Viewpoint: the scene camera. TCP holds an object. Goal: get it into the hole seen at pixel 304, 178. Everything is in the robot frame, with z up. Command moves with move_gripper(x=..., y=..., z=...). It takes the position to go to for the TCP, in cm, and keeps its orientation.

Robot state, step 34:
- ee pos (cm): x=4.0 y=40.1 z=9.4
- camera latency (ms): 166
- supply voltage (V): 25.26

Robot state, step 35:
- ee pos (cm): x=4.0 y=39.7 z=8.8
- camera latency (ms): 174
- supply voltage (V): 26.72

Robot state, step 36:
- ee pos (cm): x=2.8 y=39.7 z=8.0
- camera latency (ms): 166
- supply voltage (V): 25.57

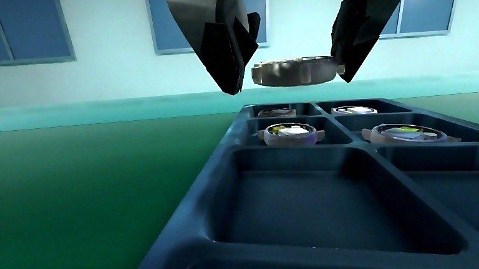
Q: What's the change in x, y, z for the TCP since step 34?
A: x=-1.2 y=-0.4 z=-1.4
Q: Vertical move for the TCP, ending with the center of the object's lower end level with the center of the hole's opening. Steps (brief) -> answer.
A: Now at x=2.8 y=39.7 z=8.0
Move by x=0.0 y=0.0 z=-3.3
x: 2.8 + 0.0 = 2.8
y: 39.7 + 0.0 = 39.7
z: 8.0 - 3.3 = 4.7
Final answer: move_gripper(x=2.8, y=39.7, z=4.7)
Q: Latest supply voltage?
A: 25.57 V
